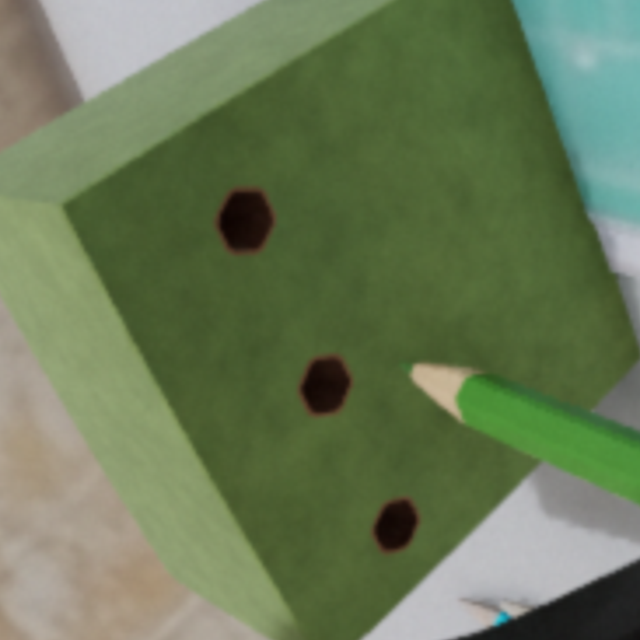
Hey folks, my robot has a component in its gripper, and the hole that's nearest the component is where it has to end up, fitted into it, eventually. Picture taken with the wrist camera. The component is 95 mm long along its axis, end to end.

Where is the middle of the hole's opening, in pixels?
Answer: [325, 385]
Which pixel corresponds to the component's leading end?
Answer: [400, 364]
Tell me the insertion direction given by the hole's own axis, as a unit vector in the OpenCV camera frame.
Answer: [-0.66, -0.03, 0.75]
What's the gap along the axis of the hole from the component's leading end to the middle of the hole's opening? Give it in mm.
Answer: 8.1 mm
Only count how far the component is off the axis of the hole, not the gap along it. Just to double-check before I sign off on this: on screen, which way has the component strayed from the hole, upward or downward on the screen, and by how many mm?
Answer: Upward, 6.1 mm
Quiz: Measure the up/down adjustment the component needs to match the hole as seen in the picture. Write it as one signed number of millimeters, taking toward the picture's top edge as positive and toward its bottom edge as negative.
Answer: -6.1 mm
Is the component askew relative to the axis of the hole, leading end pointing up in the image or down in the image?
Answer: Up
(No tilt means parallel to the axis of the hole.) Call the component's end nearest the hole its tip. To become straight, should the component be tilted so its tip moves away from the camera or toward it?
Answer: It should be tilted so its tip moves toward the camera.
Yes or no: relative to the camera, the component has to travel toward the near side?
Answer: Yes
